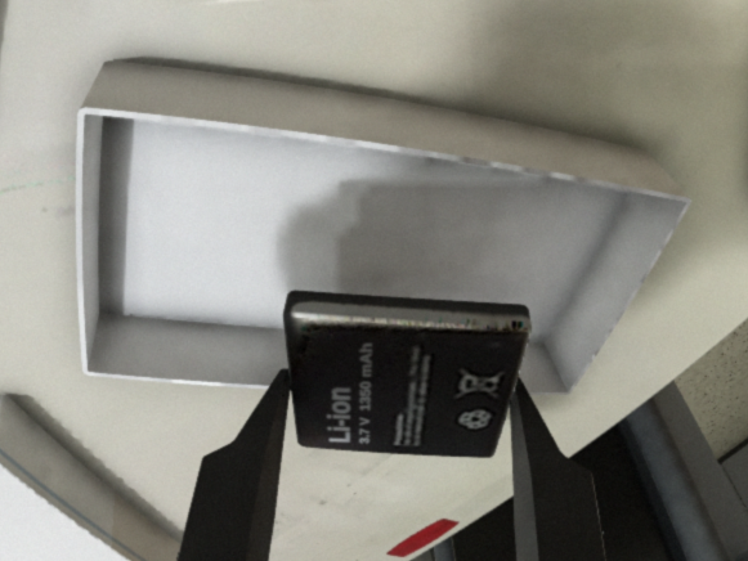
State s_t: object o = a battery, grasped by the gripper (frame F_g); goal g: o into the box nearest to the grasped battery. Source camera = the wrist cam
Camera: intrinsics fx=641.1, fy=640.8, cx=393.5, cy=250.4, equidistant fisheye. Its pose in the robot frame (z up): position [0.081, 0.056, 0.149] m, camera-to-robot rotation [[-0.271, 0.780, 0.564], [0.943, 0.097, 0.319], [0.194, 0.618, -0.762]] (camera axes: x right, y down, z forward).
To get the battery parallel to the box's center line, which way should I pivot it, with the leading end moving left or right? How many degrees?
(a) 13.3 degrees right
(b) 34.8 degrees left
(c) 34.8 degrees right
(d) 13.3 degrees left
d

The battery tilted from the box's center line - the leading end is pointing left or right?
Right

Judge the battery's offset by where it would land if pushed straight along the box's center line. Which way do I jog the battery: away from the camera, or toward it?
toward

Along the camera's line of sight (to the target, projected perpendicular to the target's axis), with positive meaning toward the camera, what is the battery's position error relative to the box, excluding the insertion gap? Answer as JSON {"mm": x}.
{"mm": -5}

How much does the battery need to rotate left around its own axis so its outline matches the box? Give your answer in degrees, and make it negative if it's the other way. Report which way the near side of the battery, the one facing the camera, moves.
-13.1

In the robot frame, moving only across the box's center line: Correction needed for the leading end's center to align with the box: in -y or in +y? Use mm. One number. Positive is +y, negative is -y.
-1

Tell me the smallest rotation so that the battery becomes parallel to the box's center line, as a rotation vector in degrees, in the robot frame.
[-13, -4, 0]

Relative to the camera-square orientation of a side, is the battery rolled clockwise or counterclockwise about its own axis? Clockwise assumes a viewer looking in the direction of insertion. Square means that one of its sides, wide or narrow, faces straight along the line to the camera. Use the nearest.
Clockwise

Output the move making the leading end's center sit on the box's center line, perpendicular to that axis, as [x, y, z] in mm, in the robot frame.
[-5.5, -0.6, 0.0]

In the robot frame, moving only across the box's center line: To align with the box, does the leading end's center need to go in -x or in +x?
-x

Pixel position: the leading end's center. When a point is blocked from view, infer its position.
(402,372)

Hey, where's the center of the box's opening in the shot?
(387,290)

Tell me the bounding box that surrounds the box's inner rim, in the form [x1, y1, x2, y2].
[80, 109, 687, 392]

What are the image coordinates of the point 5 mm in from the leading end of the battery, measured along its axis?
(401,388)

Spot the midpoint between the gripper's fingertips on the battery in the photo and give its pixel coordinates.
(402,380)

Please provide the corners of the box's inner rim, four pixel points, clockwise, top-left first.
(80,109), (687,202), (569,392), (87,372)

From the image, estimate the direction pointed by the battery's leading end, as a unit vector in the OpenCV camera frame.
[0.04, -0.64, 0.77]

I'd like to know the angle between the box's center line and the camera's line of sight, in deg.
43.6 degrees

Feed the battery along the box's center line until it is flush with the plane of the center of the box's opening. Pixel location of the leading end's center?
(384,305)
